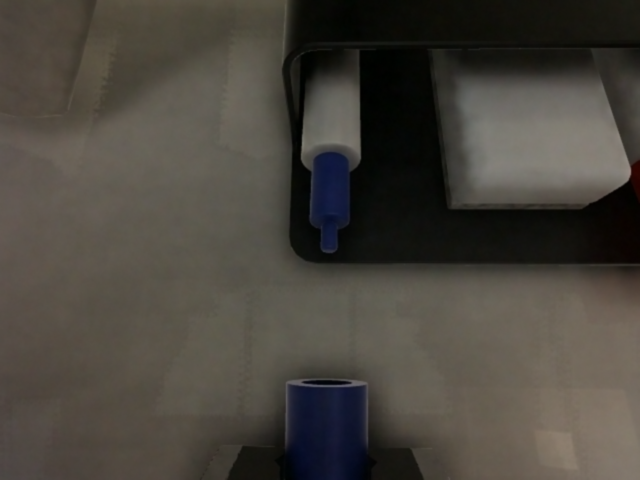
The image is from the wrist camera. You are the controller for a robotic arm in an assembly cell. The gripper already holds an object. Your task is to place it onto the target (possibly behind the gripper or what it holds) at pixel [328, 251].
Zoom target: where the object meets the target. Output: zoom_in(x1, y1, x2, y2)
zoom_in(130, 110, 500, 480)
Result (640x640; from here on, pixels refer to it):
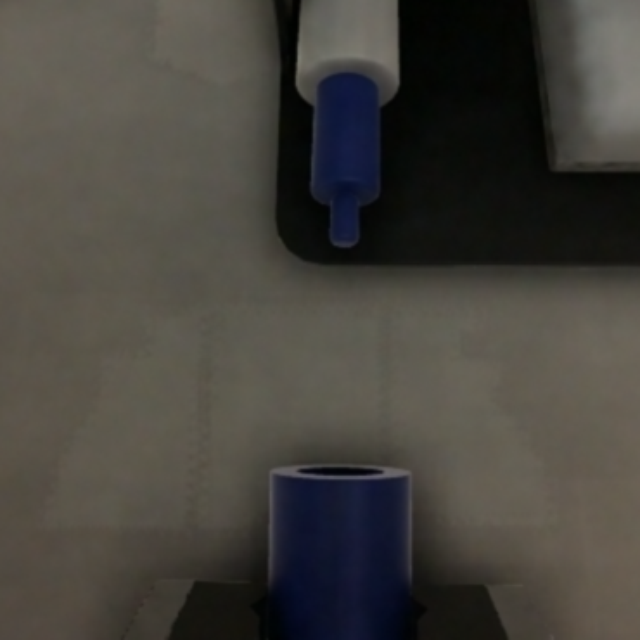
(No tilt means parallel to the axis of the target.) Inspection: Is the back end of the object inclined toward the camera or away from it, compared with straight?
The back end is inclined 3° away from the camera.
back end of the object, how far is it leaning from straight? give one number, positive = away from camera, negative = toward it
+3°
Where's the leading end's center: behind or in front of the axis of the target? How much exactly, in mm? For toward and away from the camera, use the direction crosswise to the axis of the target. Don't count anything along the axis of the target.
0 mm
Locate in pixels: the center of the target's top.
[344, 243]
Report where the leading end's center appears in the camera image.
[340, 471]
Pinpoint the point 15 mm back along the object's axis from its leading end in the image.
[340, 597]
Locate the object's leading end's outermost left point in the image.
[270, 470]
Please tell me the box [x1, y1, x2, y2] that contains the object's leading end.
[270, 464, 410, 479]
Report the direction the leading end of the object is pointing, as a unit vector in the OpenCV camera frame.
[0.01, -0.96, 0.29]
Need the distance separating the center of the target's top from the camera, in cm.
9.2 cm
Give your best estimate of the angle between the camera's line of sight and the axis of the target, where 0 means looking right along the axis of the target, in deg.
72 degrees
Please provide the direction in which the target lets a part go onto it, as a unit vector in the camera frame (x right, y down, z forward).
[0.01, -0.94, 0.34]
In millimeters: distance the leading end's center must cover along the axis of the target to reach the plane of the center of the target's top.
32 mm
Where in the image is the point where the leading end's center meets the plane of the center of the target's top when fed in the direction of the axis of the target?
[341, 243]
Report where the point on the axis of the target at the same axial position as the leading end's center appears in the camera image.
[342, 471]
